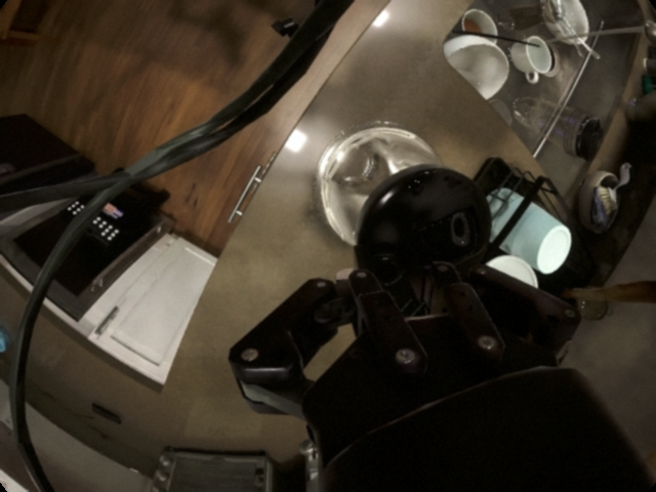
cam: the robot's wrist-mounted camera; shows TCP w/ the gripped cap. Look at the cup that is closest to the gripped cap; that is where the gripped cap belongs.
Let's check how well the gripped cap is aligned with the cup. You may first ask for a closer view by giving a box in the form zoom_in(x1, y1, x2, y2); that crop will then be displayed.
zoom_in(270, 100, 530, 360)
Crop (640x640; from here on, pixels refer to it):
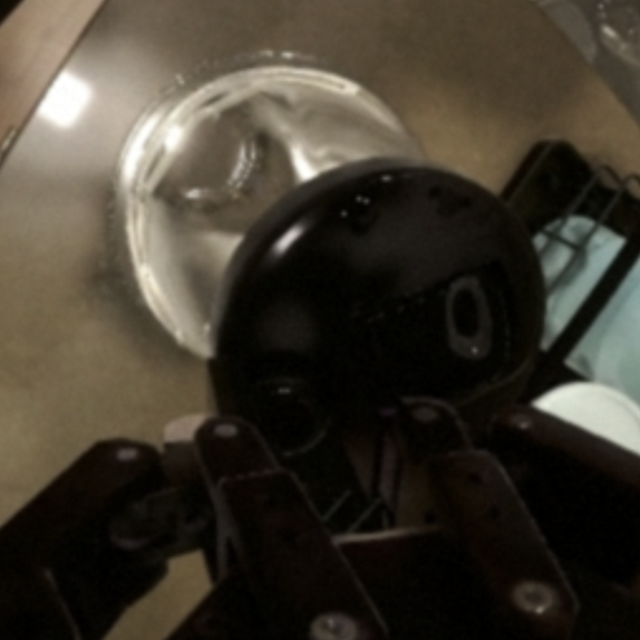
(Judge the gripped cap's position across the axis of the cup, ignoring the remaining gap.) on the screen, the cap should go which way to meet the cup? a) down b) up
b
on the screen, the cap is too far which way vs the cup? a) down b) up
a
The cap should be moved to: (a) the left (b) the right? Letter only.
a
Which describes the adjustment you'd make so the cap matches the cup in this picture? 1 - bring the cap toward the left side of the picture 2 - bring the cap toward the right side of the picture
1
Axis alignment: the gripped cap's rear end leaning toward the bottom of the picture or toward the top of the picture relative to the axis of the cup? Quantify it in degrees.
4° down
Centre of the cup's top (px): (301, 241)
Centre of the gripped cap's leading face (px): (379, 328)
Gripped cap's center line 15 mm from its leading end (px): (399, 353)
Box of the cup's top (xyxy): [142, 80, 445, 384]
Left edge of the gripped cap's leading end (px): (208, 330)
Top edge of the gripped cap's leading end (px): (404, 155)
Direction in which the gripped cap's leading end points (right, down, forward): [-0.05, -0.48, 0.88]
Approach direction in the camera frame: [-0.05, -0.41, 0.91]
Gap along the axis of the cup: 9.9 mm
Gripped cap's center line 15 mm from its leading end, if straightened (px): (400, 350)
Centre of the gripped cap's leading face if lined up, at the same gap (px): (311, 251)
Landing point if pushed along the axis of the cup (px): (367, 315)
